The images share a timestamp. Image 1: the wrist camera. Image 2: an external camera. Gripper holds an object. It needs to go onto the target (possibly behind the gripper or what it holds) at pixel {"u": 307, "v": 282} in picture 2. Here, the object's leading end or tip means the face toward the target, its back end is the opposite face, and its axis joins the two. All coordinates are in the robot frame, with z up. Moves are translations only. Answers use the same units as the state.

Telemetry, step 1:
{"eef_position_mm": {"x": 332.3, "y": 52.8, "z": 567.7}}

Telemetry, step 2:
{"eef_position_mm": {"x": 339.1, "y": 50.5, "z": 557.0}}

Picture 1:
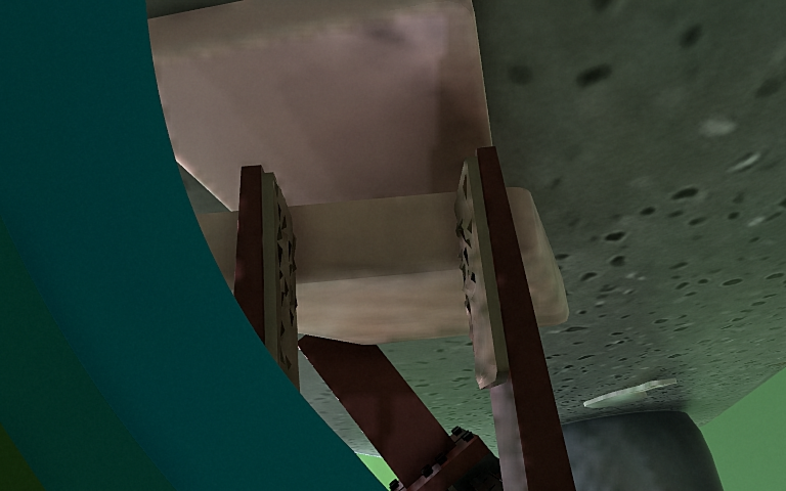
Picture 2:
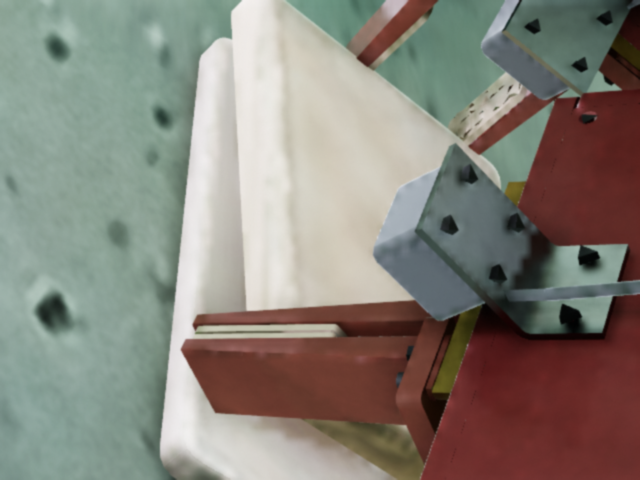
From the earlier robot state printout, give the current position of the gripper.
{"x": 339.1, "y": 50.5, "z": 557.0}
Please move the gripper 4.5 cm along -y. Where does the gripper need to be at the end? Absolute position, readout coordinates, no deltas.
{"x": 339.1, "y": 5.5, "z": 557.0}
